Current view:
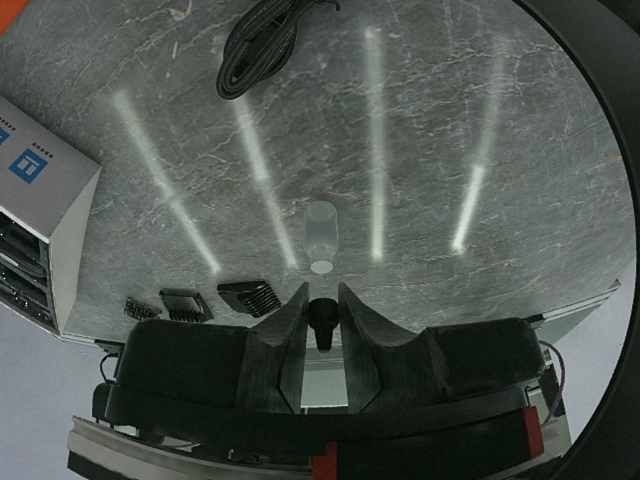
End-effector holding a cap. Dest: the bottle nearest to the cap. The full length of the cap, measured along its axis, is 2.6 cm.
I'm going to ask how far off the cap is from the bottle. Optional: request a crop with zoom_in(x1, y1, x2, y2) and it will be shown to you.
zoom_in(270, 230, 400, 360)
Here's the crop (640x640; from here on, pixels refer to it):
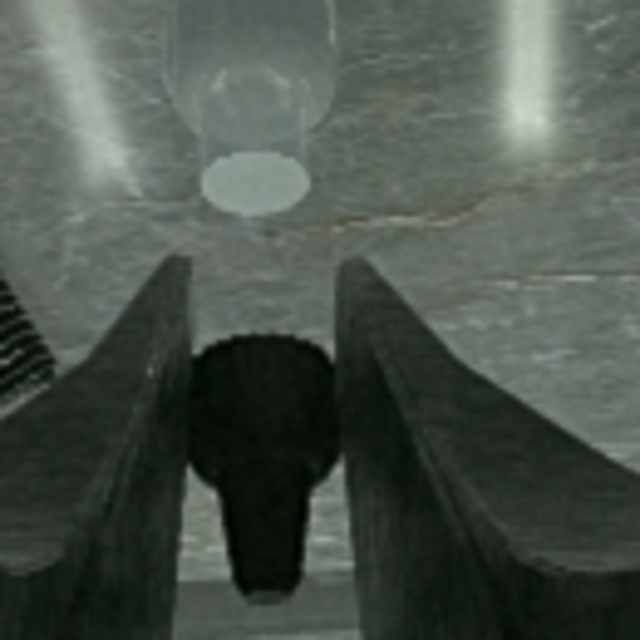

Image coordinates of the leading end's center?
[261, 367]

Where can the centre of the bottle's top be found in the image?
[254, 184]

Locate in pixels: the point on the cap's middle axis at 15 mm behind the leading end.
[264, 499]

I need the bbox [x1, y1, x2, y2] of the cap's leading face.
[188, 331, 334, 400]

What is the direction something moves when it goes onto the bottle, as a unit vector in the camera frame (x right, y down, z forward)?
[-0.01, -0.75, 0.66]

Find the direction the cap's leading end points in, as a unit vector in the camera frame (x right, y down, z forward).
[-0.02, -0.75, 0.66]

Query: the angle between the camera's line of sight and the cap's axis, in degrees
62

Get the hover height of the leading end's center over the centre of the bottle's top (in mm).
18.3

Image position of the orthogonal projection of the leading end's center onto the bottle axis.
[257, 332]

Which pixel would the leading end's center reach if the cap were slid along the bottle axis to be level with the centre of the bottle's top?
[258, 223]

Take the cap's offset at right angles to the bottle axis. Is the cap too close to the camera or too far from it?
Too far

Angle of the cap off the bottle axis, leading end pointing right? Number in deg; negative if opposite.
0

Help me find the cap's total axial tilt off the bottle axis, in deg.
0
